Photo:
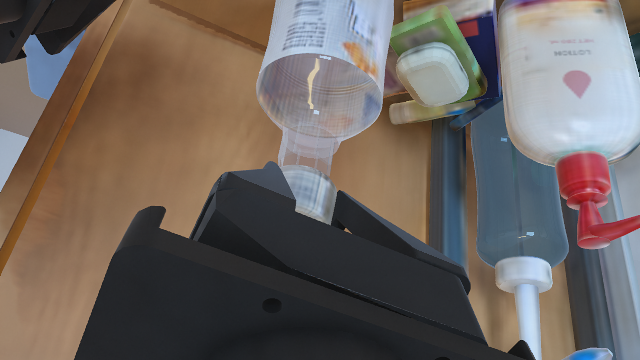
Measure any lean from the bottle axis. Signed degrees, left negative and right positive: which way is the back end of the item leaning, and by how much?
-2°
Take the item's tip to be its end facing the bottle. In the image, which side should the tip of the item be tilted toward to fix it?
Left
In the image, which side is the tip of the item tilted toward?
Right
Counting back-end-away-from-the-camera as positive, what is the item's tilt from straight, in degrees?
-5 degrees
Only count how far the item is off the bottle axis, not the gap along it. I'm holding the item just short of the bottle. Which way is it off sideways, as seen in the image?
Right.
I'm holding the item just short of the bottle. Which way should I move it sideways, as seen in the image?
Left.
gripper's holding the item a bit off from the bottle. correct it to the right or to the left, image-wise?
to the left
